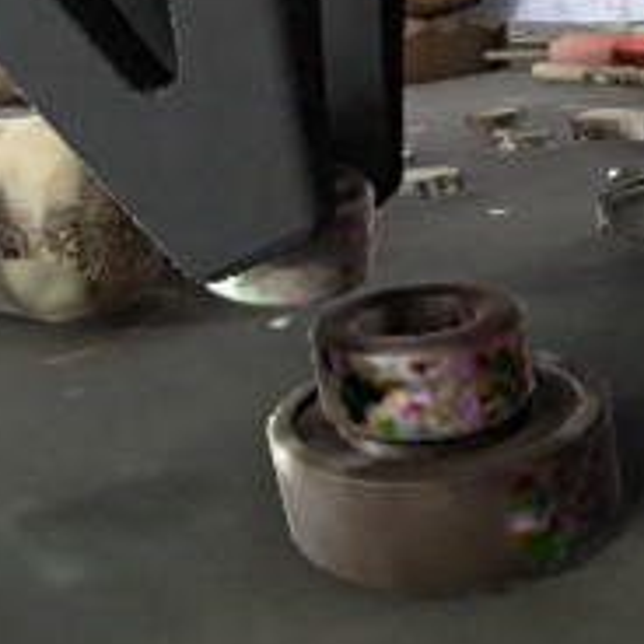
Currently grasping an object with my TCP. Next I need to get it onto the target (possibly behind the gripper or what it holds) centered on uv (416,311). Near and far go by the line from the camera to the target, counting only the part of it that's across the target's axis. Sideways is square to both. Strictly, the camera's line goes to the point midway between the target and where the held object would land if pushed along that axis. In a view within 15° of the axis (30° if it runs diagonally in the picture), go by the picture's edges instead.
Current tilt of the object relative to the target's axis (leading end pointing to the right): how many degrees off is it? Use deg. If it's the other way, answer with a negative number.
-7
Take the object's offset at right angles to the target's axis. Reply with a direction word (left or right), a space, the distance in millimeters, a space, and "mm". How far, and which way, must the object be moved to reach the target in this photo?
right 11 mm
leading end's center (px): x=285, y=278
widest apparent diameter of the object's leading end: 175 px
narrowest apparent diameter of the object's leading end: 61 px
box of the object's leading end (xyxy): [198, 250, 373, 311]
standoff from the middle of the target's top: 0.2 cm
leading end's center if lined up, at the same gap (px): x=412, y=283
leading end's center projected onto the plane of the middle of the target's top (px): x=289, y=305
